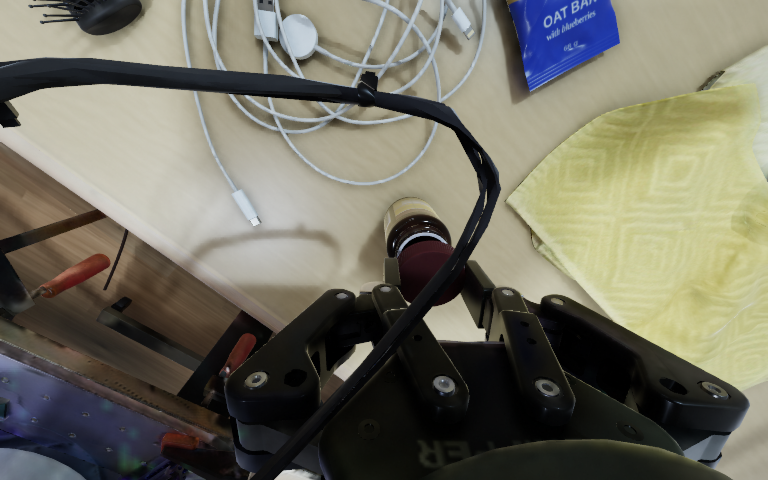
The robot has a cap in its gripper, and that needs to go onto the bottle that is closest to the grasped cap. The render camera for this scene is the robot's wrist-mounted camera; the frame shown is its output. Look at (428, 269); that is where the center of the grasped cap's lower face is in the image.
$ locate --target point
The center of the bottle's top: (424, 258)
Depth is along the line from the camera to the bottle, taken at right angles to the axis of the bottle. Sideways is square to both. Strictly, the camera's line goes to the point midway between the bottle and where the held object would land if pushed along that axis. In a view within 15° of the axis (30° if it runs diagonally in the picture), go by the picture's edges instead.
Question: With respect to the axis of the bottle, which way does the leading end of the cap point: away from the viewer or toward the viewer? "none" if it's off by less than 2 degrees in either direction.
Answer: toward
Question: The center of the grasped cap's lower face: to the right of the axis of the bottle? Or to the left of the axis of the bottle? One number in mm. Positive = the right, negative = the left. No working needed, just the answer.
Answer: -0.1
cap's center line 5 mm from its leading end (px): (429, 275)
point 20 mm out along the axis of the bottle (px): (429, 272)
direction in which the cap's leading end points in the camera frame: [0.00, -0.53, 0.85]
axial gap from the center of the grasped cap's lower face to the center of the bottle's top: 15.3 mm
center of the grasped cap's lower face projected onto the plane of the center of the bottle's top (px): (423, 259)
